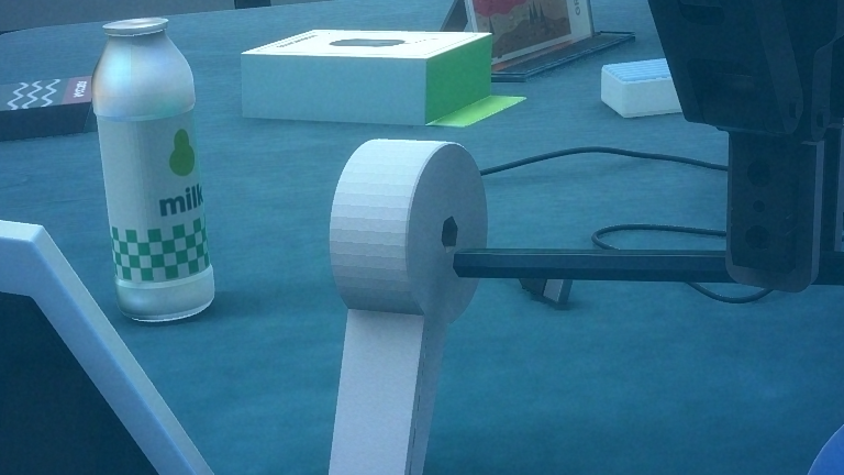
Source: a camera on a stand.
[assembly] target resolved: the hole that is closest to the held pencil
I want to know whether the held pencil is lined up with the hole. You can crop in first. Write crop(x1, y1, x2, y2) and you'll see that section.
crop(410, 200, 570, 360)
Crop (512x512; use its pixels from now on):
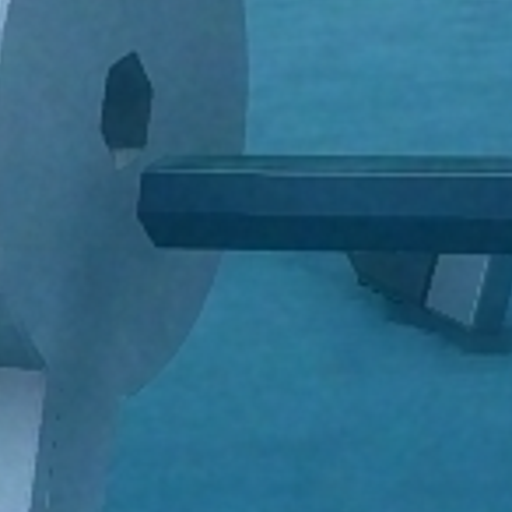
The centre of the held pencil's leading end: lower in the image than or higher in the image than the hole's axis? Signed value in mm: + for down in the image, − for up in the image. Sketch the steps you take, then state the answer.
Leading end at (160, 201), hole at (126, 109)
Gap along the axis ≈ 5.2 mm
Pushed straight in, it lands at (107, 197)
Its miss has a component of 88.5 px down in the image
Scale that way ≈ 11.36 px/mm
Offset = 88.5 / 11.36 = 7.8 mm
Answer: +7.8
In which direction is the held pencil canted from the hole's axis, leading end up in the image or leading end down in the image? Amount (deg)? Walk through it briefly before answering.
Leading end at (160, 201)
30 mm back along its center line: (457, 205)
If it were straight, that would be at (476, 224)
The difference has a component of 18.0 px up in the image
At about 11.83 px/mm, that's 18.0 / 11.83 = 1.5 mm
Its tail end leans asin(1.5 / 30) = 3° that way, so its leading end points down in the image
Answer: 3 deg down
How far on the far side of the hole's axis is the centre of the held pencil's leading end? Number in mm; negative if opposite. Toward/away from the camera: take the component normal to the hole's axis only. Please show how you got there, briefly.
Leading end at (160, 201), hole at (126, 109)
Gap along the axis ≈ 5.2 mm
Pushed straight in, it lands at (107, 197)
Its miss has a component of 13.6 px towards the camera
Scale that way ≈ 4.94 px/mm
Offset = 13.6 / 4.94 = 2.8 mm
Answer: -2.8
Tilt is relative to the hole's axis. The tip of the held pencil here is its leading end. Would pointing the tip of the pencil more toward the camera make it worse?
No
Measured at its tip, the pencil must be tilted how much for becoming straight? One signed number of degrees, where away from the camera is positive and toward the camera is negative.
-7°
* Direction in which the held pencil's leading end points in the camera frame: [-0.83, 0.00, 0.56]
